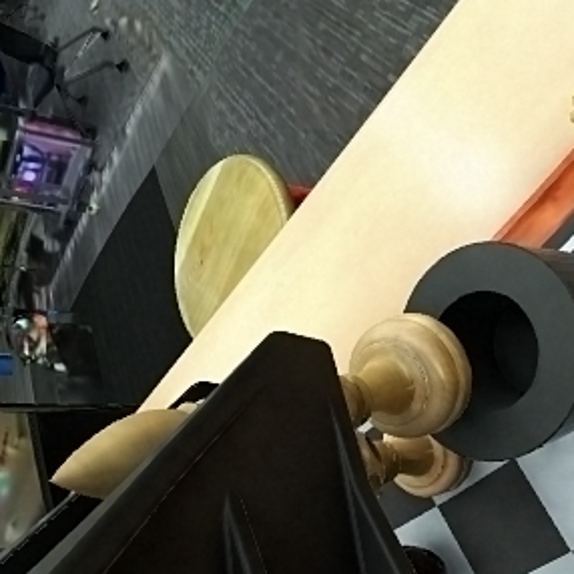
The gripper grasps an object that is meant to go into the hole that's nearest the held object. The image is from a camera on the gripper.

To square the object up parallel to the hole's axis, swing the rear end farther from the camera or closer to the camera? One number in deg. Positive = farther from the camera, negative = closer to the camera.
3
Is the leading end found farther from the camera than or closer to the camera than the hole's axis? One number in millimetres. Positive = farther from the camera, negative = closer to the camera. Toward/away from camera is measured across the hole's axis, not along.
10.2
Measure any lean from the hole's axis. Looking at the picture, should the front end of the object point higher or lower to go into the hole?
lower
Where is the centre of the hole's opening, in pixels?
[481, 352]
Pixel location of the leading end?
[418, 372]
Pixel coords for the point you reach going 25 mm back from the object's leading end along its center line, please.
[352, 399]
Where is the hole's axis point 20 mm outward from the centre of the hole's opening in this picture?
[434, 359]
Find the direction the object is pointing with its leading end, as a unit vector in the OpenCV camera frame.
[0.69, 0.06, 0.72]
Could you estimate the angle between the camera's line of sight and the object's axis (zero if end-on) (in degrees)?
36
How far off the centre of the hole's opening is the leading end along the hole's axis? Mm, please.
13.3 mm
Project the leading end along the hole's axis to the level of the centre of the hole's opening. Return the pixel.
[449, 368]
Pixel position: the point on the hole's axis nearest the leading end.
[451, 356]
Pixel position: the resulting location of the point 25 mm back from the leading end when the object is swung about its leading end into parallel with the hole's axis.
[344, 381]
